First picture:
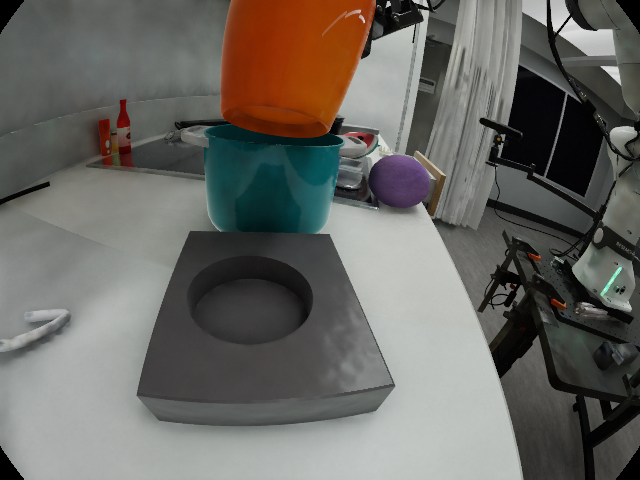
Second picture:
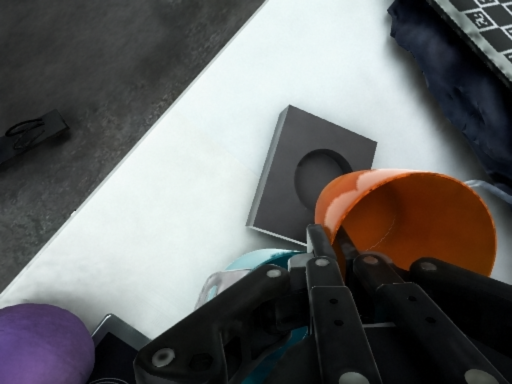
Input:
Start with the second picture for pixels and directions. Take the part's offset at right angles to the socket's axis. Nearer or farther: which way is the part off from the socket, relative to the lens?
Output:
Nearer
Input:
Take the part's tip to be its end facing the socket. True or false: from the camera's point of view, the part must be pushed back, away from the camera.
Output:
True
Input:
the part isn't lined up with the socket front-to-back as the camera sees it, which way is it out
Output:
forward, toward the camera
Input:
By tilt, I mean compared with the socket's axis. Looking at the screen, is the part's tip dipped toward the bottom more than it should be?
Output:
No
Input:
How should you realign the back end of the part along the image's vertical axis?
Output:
Tilt it up
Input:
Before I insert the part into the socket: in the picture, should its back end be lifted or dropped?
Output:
Lifted
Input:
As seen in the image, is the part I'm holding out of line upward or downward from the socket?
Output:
downward
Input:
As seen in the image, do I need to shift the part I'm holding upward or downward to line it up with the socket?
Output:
upward
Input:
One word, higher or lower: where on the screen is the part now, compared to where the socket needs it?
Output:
lower
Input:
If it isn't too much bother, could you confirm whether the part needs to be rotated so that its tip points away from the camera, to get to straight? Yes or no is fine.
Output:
No
